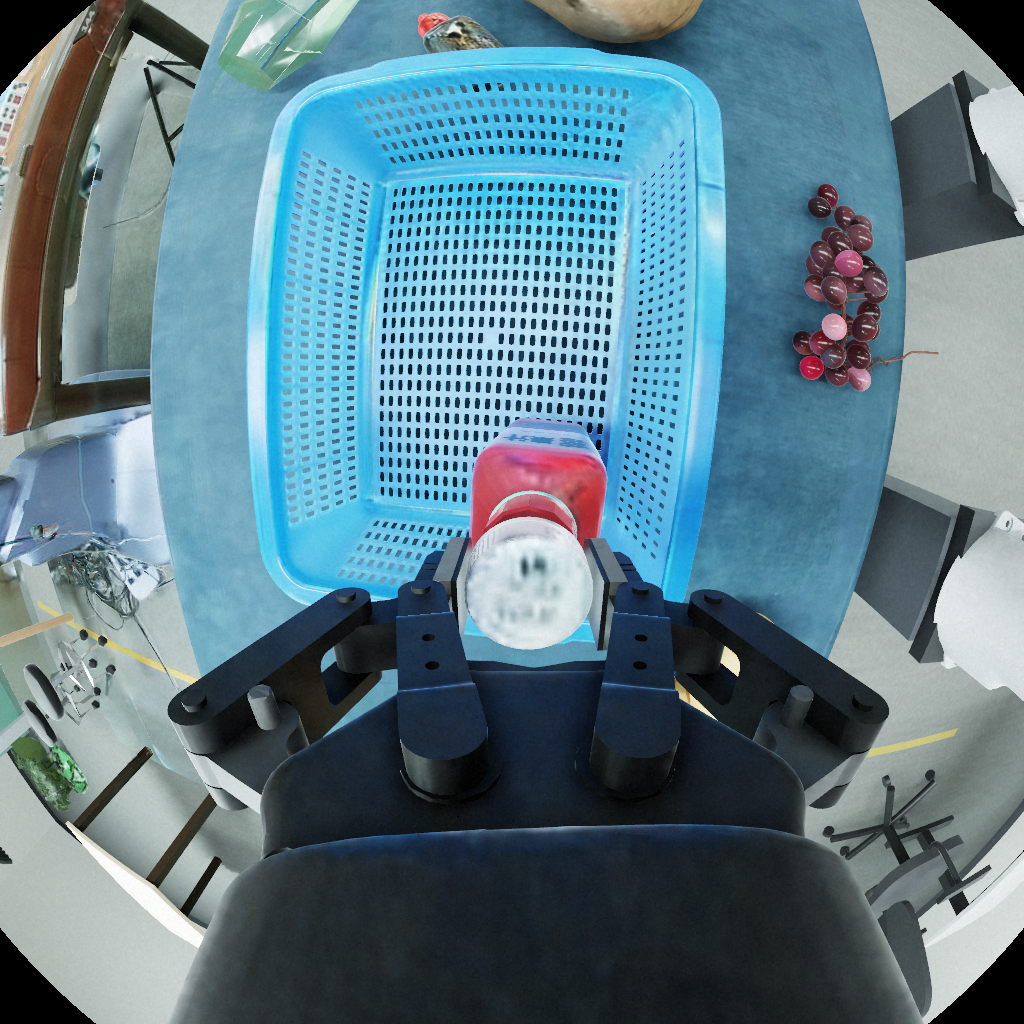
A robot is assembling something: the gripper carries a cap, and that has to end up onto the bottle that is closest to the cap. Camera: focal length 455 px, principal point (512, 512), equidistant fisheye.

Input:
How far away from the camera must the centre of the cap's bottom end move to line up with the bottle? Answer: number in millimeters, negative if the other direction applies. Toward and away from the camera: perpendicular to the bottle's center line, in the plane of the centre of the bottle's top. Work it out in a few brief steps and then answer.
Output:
Leading end at (527, 574), bottle at (528, 553)
Gap along the axis ≈ 7.7 mm
Pushed straight on, it lands at (529, 564)
Its miss has a component of 10.7 px farther from the camera
Scale that way ≈ 2.65 px/mm
Offset = 10.7 / 2.65 = 4.0 mm
Answer: -4.0
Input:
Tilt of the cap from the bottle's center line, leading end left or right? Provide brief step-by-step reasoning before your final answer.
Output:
Leading end at (527, 574)
10 mm back along its center line: (528, 587)
If it were straight, that would be at (525, 587)
The difference has a component of 3.3 px right
At about 3.21 px/mm, that's 3.3 / 3.21 = 1.0 mm
Its tail end leans asin(1.0 / 10) = 6° that way, so its leading end points left
Answer: Left
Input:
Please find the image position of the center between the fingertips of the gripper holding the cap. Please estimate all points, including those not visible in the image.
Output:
(527, 570)
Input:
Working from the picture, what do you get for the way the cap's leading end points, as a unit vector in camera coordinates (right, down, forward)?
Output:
[0.01, -0.29, 0.96]
